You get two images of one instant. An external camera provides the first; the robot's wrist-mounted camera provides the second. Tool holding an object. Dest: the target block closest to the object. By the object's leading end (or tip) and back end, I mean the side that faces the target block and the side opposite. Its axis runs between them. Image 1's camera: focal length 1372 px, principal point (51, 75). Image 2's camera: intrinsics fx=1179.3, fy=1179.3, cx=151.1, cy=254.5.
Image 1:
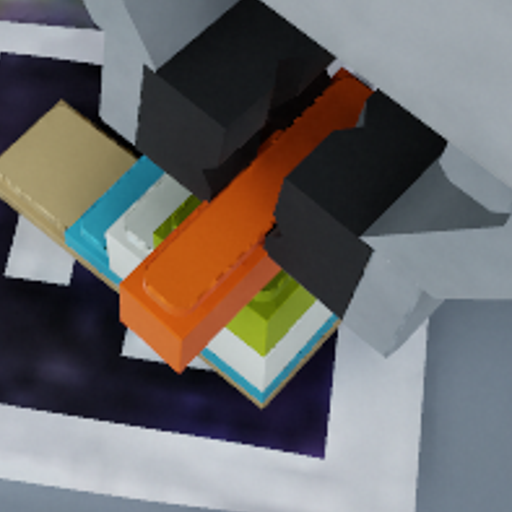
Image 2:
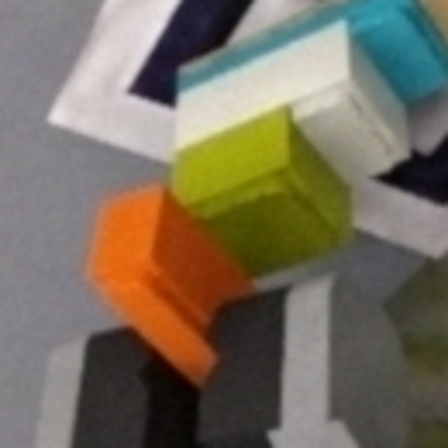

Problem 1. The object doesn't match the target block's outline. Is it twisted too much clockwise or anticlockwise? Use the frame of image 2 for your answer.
clockwise
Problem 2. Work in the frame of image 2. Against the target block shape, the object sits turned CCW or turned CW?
CW
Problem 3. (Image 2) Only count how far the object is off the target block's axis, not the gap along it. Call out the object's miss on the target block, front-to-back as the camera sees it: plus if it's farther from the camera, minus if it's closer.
-2 mm
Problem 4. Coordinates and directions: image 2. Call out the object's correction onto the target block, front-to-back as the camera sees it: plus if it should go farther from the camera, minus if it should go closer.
+2 mm
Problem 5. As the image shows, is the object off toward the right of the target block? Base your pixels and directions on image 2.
No
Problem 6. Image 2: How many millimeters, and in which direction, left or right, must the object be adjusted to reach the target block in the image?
6 mm, right
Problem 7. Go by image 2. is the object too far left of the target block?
yes
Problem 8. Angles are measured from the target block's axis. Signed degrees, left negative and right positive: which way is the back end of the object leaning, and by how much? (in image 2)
-5°
